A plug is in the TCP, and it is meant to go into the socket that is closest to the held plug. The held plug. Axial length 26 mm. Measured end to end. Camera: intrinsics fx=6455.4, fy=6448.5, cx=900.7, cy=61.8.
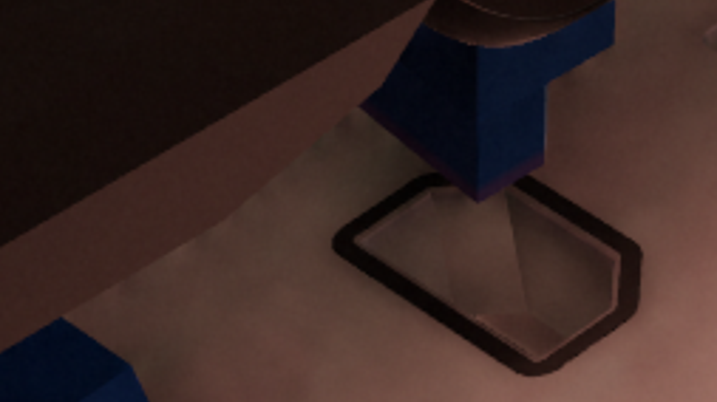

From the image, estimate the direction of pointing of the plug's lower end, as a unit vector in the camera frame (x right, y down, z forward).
[-0.05, 0.73, 0.68]
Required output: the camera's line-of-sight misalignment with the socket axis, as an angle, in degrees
49°
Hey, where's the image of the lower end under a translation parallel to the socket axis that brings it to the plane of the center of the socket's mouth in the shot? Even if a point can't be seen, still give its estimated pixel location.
(461, 213)
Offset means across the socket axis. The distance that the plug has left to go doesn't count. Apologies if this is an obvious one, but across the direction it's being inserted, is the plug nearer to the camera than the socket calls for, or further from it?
further
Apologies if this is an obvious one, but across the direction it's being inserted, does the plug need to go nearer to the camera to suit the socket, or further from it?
nearer
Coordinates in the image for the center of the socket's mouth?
(503, 259)
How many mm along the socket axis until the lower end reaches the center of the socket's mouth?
9.1 mm
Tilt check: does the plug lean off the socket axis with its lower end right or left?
left
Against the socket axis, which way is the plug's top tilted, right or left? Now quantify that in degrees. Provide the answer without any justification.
right, 8°
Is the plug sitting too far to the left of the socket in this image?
Yes
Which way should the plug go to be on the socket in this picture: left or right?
right
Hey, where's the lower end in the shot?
(442, 112)
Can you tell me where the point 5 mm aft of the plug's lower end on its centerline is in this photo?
(442, 58)
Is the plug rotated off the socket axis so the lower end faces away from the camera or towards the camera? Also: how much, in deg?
away, 5°
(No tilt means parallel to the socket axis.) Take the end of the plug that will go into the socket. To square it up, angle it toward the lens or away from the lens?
Toward the lens
